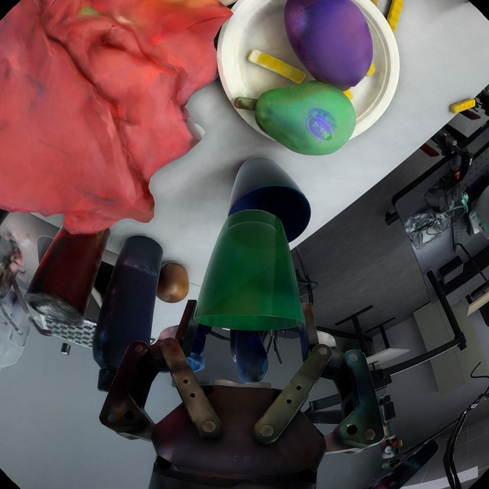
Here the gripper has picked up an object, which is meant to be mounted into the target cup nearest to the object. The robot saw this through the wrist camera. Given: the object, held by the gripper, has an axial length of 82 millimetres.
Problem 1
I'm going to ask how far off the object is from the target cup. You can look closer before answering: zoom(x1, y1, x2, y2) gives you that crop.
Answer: zoom(150, 140, 400, 390)
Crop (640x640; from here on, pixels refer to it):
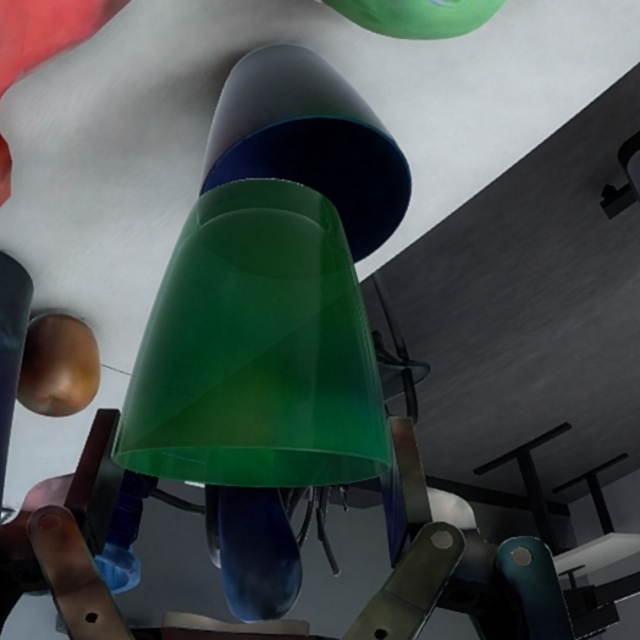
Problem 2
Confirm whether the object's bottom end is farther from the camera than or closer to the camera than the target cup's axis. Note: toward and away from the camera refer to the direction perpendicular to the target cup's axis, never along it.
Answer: closer
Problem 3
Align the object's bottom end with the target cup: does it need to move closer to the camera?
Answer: no
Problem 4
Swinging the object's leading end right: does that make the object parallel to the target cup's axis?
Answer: no
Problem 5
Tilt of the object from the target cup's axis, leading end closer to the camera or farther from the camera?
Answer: closer
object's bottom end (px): (263, 221)
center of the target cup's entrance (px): (307, 205)
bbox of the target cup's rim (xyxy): [203, 118, 408, 275]
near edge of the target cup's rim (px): (293, 119)
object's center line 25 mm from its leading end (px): (262, 289)
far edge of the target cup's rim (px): (317, 273)
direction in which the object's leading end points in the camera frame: [0.04, -0.88, 0.47]
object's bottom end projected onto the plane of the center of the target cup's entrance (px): (260, 197)
